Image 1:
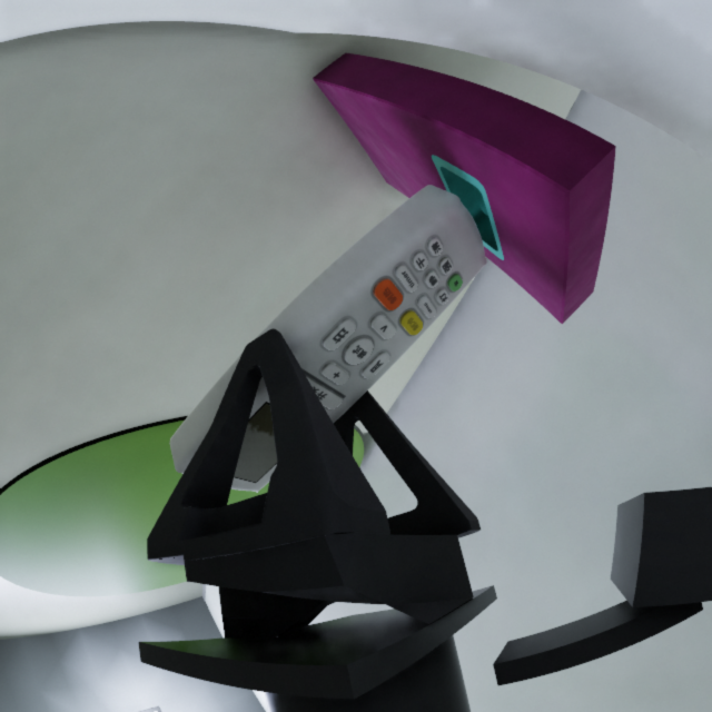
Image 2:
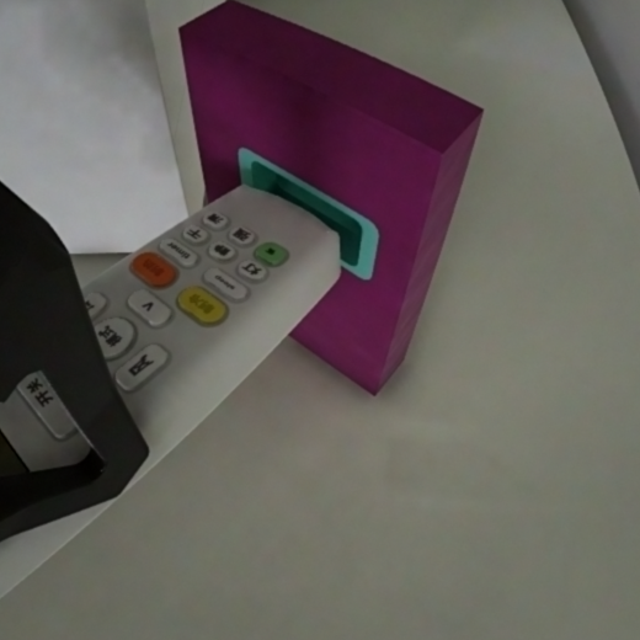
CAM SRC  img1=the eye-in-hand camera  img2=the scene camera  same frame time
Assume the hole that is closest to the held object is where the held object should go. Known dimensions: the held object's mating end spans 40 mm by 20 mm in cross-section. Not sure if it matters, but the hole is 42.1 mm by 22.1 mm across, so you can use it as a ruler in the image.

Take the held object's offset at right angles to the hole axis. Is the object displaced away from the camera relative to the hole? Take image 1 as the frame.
Yes
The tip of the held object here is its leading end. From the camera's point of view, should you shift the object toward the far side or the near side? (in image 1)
The near side
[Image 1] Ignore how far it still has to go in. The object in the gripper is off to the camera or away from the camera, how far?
Away from the camera, 0.9 mm.
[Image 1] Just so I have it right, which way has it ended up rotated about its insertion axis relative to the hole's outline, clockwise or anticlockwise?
Anticlockwise
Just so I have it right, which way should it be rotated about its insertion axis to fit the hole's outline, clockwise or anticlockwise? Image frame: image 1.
Clockwise
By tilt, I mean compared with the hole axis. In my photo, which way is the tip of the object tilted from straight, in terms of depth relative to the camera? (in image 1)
Away from the camera
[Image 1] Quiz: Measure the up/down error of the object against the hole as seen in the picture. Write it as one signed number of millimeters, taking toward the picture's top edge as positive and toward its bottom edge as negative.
-0.7 mm
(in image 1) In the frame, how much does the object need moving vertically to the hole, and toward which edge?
0.7 mm, toward the top edge
